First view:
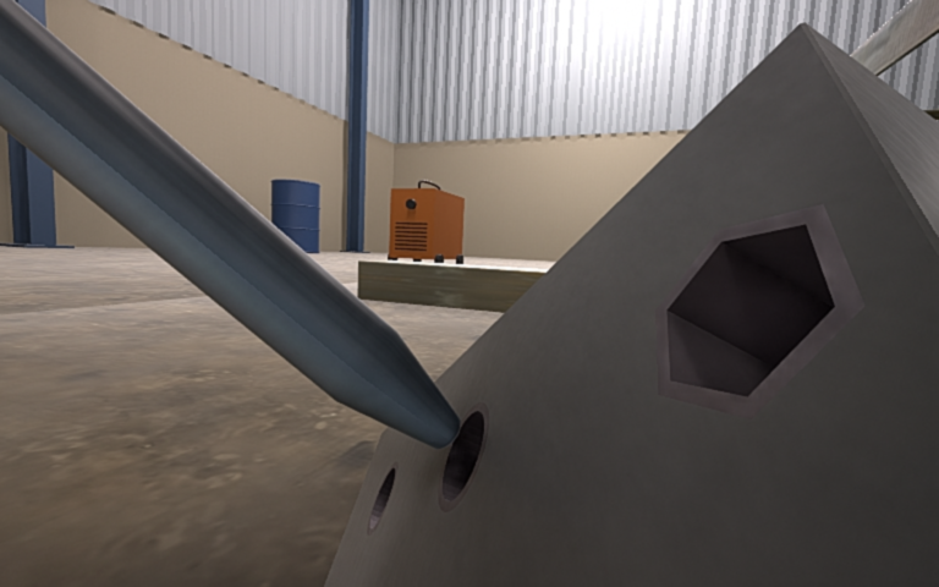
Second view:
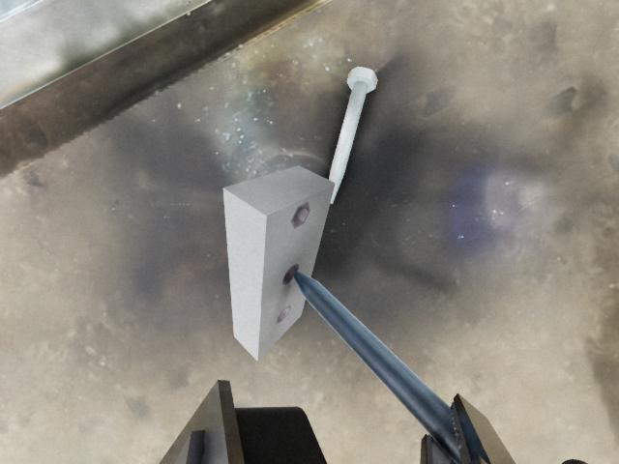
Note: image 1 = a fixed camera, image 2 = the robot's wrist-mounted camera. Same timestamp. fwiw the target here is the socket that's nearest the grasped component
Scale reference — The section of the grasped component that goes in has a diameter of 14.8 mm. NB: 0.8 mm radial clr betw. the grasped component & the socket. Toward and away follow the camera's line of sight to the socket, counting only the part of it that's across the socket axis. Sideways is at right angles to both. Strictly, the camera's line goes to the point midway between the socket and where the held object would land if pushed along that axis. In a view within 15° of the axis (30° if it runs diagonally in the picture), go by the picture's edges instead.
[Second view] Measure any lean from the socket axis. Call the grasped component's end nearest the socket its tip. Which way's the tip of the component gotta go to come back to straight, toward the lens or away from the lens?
Toward

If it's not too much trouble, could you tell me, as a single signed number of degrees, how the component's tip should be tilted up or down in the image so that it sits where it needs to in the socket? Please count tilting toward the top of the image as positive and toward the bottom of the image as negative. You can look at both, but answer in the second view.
-7°

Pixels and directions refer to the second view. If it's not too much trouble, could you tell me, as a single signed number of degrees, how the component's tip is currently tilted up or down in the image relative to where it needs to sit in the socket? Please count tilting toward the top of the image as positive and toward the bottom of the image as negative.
+7°

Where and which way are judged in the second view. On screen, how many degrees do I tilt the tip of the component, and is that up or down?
7°, down

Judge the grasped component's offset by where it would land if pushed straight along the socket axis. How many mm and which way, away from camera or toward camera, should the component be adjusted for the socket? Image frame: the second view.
4.3 mm away from the camera.

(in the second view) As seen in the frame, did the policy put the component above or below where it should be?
Above

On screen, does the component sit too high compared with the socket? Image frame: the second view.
Yes
